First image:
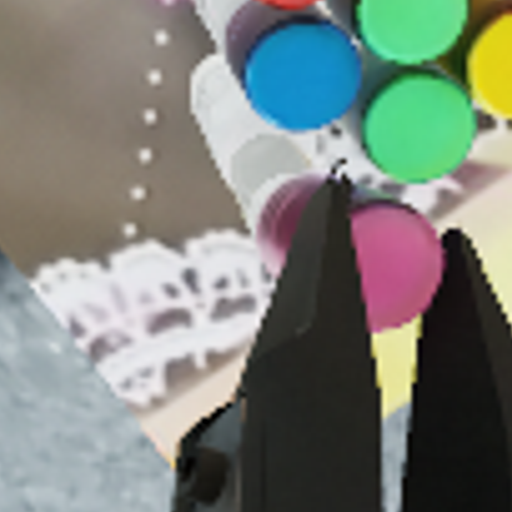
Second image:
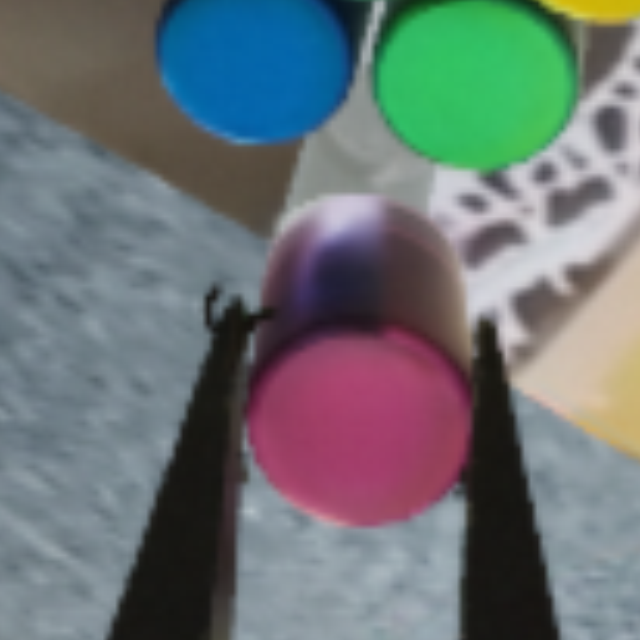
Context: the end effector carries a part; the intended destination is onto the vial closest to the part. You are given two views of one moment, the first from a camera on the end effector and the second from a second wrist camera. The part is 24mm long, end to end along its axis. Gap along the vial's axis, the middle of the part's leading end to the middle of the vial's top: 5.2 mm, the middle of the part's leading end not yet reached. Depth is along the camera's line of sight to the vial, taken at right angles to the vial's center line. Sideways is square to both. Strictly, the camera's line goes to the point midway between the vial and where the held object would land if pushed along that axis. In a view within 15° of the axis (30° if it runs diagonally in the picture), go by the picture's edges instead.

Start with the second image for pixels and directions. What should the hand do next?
Tilt the part's back end 4° to the left and 12° away from the viewer, pivoting on its leading end. Shift the part 2 mm to the left. Then slide it straight on.
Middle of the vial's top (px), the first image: (291,215)
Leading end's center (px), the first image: (313,229)
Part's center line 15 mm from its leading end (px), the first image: (356,253)
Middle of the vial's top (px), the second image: (346,255)
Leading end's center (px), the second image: (363,288)
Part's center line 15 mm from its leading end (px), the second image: (361,373)
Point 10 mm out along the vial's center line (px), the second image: (329,326)
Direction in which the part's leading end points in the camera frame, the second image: [0.07, -0.33, 0.94]
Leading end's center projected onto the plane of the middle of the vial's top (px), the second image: (371,252)
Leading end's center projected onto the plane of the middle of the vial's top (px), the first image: (306,217)

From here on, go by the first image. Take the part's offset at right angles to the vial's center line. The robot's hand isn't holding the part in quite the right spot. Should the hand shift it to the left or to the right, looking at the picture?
It should shift it to the left.

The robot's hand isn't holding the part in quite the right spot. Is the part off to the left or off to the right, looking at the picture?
It's off to the right.
